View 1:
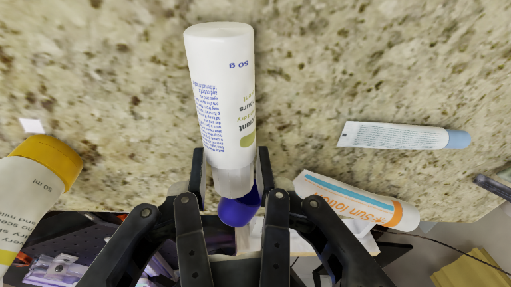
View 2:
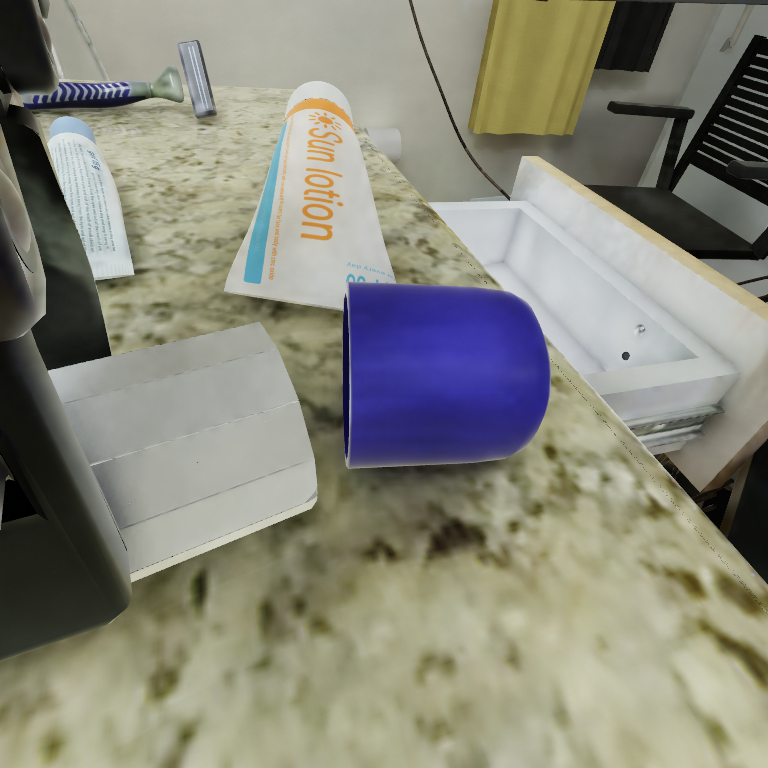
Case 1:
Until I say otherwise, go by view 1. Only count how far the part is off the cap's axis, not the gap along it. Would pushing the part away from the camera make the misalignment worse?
No

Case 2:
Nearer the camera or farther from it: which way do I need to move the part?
Farther from it.

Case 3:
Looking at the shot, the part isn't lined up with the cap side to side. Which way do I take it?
Right

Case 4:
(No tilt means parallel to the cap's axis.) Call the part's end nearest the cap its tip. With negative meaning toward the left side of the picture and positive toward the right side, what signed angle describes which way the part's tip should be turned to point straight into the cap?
-22°

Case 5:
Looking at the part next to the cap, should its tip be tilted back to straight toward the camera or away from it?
Its tip should be tilted back toward the camera.
